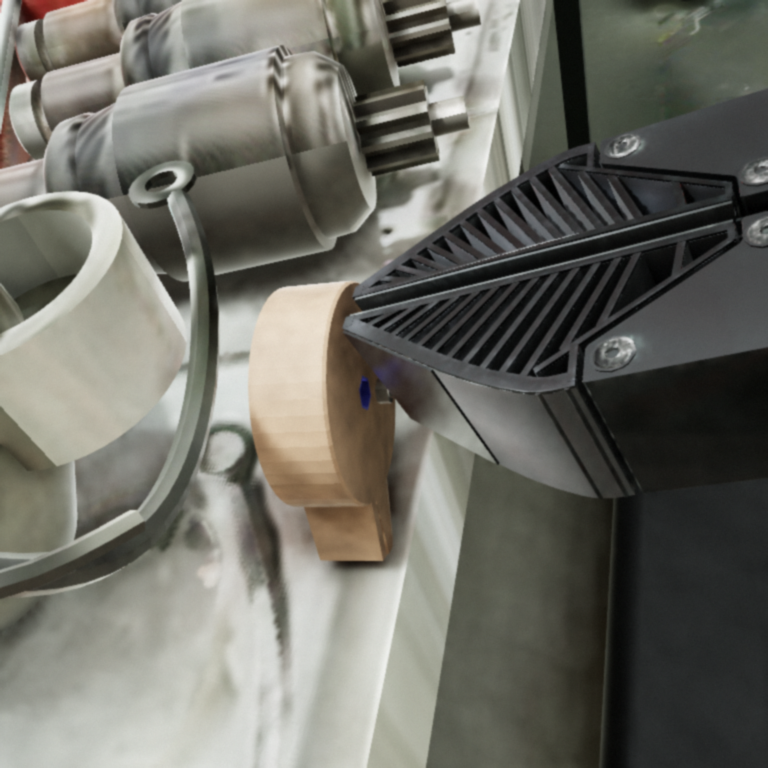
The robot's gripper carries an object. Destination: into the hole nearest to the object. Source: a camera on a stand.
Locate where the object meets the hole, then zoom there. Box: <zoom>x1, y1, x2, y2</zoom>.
<zoom>330, 340, 430, 440</zoom>
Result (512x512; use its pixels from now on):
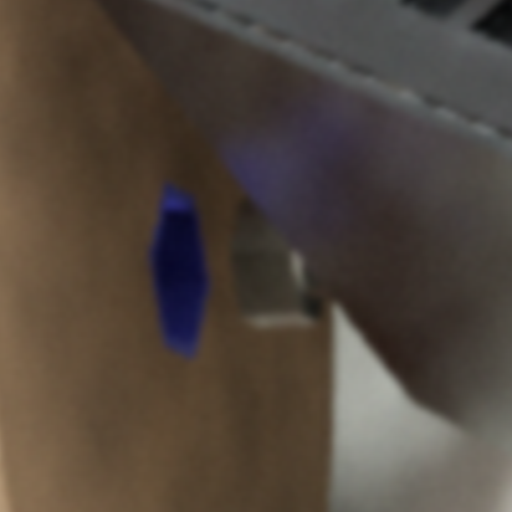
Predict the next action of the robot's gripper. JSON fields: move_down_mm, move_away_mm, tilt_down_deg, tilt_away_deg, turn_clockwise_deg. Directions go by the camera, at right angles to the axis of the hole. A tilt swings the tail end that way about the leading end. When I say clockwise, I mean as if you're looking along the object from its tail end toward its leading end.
{"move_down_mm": 0.2, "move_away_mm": -0.1, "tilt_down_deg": -1, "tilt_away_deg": -1, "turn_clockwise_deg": 0}
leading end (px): [249, 262]
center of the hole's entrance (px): [180, 270]
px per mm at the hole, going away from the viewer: 8.1
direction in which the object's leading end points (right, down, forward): [-0.96, 0.04, 0.27]
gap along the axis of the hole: 2.7 mm
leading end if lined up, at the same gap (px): [248, 267]
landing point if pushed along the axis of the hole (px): [180, 266]
